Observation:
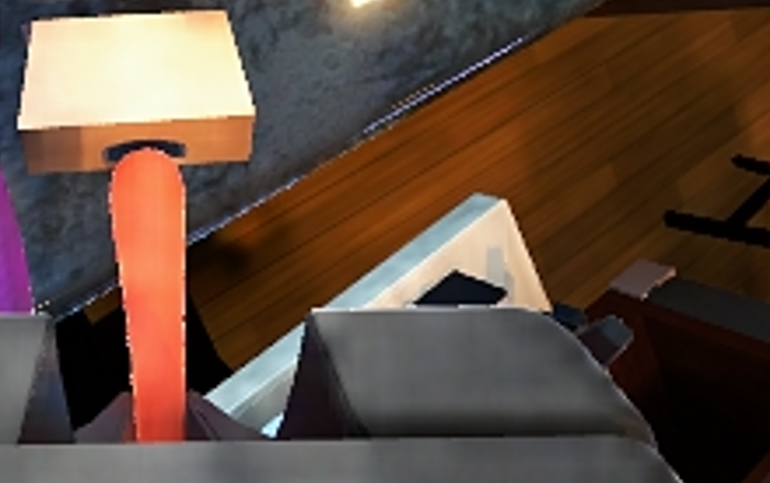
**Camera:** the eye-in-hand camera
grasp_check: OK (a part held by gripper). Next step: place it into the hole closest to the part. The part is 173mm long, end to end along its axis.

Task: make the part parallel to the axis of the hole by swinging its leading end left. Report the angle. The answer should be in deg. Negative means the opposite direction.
0
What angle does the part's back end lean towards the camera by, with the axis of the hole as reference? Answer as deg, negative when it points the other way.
-8
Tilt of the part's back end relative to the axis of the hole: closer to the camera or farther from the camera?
farther
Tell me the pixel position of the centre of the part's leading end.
[145, 152]
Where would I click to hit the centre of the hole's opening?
[144, 149]
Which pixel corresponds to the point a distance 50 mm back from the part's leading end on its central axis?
[157, 312]
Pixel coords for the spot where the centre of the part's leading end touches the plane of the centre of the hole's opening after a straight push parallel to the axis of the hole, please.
[145, 149]
